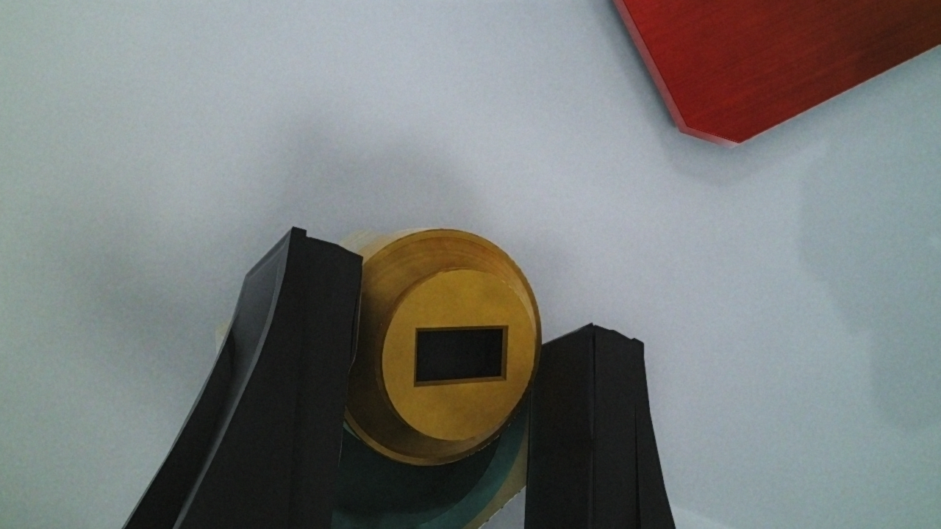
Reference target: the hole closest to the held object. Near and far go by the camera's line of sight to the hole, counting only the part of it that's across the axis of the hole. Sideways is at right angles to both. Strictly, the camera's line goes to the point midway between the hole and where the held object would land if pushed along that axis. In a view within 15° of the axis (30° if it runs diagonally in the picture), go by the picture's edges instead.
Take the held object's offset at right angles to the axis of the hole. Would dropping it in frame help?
Yes
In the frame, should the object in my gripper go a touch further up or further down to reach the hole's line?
down
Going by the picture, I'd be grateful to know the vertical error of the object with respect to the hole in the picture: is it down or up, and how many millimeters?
Up, 14.3 mm
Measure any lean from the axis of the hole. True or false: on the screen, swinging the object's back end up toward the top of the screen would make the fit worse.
True
